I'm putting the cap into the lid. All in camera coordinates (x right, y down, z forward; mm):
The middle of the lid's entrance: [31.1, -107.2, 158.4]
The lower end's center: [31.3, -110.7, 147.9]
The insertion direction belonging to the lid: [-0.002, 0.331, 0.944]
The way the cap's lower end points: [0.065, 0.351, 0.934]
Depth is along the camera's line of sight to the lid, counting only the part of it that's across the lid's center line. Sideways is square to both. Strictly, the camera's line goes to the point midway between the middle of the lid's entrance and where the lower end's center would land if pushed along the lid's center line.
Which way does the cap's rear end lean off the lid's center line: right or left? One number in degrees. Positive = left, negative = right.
4
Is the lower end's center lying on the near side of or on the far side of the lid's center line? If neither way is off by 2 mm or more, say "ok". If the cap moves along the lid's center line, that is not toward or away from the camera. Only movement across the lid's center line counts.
ok
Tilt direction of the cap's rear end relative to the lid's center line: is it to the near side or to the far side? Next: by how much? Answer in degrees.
0 degrees
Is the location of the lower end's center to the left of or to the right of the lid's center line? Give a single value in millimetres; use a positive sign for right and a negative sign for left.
0.2
